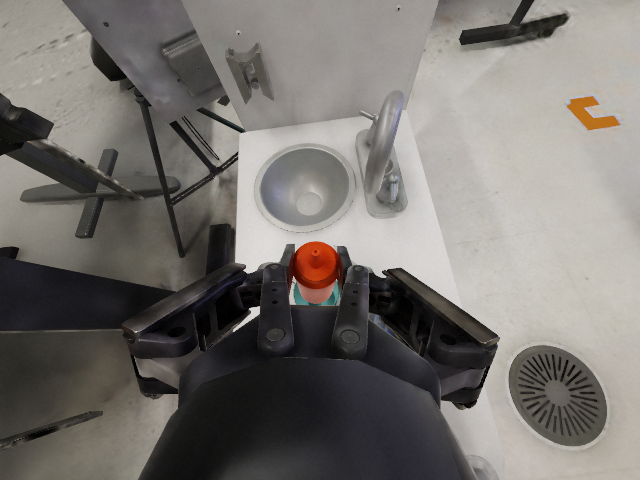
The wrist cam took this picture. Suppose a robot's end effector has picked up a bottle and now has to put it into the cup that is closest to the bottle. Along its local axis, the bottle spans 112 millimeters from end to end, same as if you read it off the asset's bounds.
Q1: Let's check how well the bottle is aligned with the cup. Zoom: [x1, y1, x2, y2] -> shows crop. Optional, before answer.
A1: [260, 240, 360, 340]
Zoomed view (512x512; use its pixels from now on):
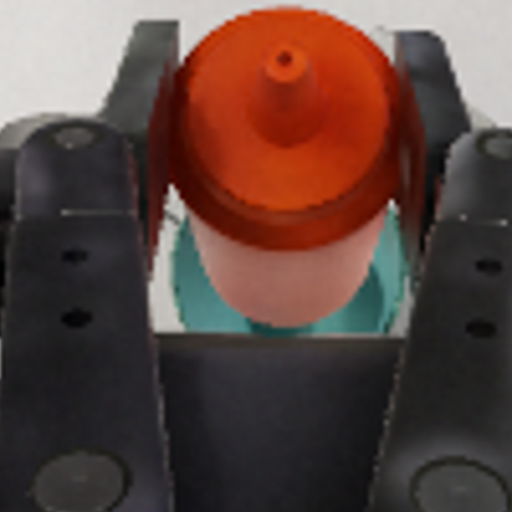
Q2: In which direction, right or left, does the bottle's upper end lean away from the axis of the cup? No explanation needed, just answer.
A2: right
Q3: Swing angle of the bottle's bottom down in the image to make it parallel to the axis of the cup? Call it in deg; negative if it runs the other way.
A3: -2
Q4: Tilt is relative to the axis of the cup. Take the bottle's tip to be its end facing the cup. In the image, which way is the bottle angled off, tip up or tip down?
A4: Tip down
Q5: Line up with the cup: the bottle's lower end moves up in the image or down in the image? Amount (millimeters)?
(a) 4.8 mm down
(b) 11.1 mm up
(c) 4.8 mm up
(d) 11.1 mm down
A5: a
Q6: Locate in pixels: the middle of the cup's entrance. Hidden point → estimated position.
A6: (287, 265)
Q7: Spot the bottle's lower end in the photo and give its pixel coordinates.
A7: (286, 238)
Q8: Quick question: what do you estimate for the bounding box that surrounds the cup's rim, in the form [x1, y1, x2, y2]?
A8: [174, 154, 401, 383]
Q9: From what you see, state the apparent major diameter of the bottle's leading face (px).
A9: 173 px
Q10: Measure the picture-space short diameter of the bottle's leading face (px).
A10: 172 px
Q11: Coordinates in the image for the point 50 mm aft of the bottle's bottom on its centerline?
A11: (286, 181)
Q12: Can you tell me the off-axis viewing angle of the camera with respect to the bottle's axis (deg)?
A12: 11°
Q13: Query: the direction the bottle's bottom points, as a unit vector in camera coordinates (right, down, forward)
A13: [-0.01, 0.37, 0.93]
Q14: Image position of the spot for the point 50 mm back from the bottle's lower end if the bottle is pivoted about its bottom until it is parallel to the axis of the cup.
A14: (257, 190)
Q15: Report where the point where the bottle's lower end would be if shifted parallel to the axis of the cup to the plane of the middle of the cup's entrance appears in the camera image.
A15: (288, 241)
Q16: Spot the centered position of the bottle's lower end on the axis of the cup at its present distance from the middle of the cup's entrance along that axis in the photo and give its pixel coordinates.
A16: (285, 262)
